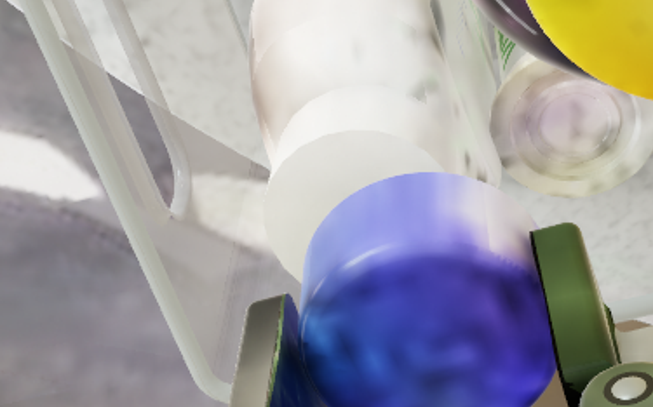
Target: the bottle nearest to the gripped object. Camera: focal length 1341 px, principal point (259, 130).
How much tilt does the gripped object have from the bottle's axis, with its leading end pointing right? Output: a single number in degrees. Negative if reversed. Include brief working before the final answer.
Leading end at (425, 276)
10 mm back along its center line: (429, 319)
If it were straight, that would be at (426, 314)
The difference has a component of 2.6 px right
At about 6.82 px/mm, that's 2.6 / 6.82 = 0.4 mm
Its tail end leans asin(0.4 / 10) = 2° that way, so its leading end points left
So: -2
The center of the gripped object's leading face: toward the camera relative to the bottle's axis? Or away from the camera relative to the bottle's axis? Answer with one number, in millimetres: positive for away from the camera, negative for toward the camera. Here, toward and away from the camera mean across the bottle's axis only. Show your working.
Leading end at (425, 276), bottle at (362, 220)
Gap along the axis ≈ 29.4 mm
Pushed straight on, it lands at (424, 180)
Its miss has a component of 41.7 px toward the camera
Scale that way ≈ 4.89 px/mm
Offset = 41.7 / 4.89 = 8.5 mm
So: -8.5
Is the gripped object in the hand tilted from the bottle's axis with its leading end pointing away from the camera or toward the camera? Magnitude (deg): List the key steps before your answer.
If it were straight, the gripped object would be seen about 34° from end-on
It's seen about 40° from end-on
Its tail end leans 40 - 34 = 6° away from the camera, so its leading end points toward the camera
So: Toward, 6°
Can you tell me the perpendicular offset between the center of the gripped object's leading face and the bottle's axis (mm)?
13.6 mm
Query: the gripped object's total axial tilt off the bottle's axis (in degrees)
6°
